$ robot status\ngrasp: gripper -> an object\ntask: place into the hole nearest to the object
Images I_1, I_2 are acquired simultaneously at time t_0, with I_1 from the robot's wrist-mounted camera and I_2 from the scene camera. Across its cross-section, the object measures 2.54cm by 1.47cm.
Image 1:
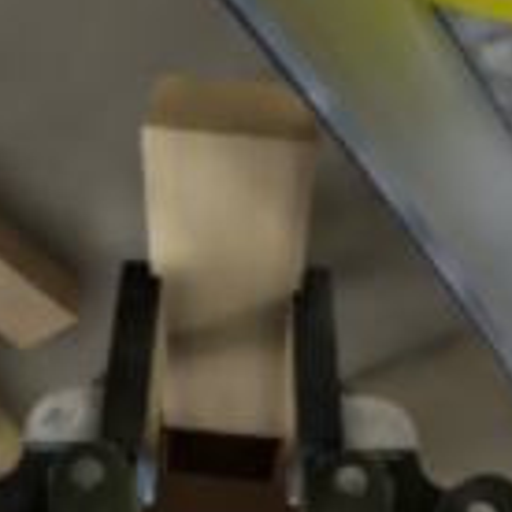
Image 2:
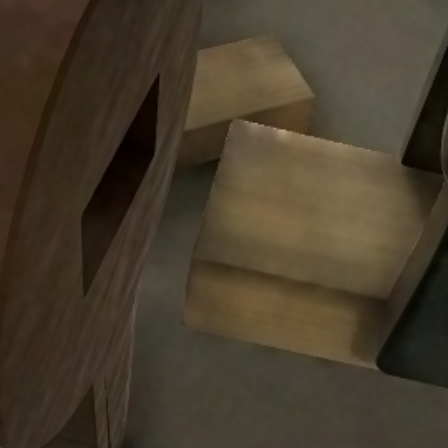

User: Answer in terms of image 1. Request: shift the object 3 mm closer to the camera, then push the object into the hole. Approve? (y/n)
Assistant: No. Swing the object's back end 4° right, pivoting on its leading end. Then make that move, and guide it straight in.
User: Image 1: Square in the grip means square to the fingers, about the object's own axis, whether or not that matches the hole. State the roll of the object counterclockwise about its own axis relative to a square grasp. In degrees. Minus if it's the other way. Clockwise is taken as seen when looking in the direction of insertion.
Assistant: -5
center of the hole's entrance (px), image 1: (224, 445)
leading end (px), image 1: (227, 405)
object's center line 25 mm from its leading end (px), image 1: (228, 329)
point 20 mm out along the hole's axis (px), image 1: (231, 394)
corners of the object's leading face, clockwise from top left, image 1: (174, 372), (288, 383), (283, 439), (163, 427)
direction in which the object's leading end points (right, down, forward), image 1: [-0.09, 0.58, 0.81]
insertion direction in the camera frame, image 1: [-0.16, 0.56, 0.81]
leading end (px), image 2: (207, 218)
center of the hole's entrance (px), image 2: (123, 181)
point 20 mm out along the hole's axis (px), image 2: (272, 222)
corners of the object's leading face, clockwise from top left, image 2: (232, 115), (220, 189), (179, 328), (190, 256)
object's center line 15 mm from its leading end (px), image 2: (317, 243)
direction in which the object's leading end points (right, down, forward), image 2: [-0.97, -0.23, -0.06]
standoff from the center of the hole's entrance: 11 mm
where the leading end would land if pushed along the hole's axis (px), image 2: (123, 195)
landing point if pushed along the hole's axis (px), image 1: (223, 433)
